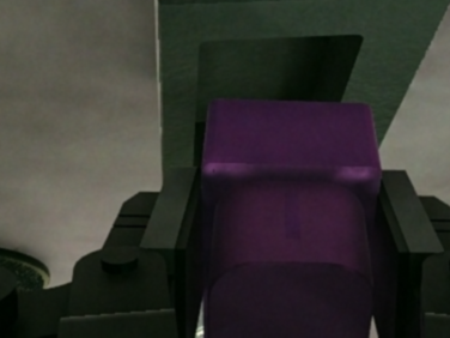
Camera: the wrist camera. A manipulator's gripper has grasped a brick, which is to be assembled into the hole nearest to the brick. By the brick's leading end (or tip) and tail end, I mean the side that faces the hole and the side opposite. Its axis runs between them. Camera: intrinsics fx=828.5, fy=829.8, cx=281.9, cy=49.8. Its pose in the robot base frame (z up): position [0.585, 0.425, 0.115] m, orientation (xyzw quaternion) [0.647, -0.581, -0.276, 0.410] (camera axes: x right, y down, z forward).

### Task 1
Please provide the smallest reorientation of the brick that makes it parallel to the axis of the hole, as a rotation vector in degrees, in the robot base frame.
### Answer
[10, -25, 0]

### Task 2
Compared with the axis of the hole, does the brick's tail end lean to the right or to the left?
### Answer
Left

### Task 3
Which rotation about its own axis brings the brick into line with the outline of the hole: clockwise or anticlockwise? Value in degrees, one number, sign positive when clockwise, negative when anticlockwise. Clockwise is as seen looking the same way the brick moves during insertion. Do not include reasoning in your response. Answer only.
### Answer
+2.2

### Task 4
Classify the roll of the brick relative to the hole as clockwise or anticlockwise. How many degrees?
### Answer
2.2° anticlockwise

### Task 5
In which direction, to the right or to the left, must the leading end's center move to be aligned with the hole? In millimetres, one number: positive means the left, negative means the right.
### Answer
+0.5

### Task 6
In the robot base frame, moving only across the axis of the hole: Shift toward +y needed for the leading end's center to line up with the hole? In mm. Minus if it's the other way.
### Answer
+0.5

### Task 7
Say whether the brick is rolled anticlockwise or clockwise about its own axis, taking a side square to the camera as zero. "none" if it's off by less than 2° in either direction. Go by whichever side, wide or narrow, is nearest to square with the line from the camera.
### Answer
Clockwise

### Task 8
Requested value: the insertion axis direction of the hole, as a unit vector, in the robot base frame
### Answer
[0.00, 0.00, -1.00]

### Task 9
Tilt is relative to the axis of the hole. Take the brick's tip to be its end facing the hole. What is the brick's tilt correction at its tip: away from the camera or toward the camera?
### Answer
The tip needs 27.1° toward the camera.

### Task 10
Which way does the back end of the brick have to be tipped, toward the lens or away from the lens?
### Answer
Away from the lens
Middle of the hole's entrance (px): (267, 116)
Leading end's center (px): (283, 226)
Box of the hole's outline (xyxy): [192, 34, 365, 179]
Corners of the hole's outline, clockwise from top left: (199, 41), (365, 34), (315, 171), (192, 179)
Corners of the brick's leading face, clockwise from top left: (208, 97), (372, 102), (343, 332), (209, 329)
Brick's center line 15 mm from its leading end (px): (283, 284)
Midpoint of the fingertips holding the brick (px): (286, 231)
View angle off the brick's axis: 44.2°
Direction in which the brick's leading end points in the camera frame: [-0.01, -0.53, 0.85]
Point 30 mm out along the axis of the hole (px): (283, 251)
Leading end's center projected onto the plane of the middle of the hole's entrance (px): (269, 116)
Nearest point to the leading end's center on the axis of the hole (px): (280, 226)
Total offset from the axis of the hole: 0.5 mm
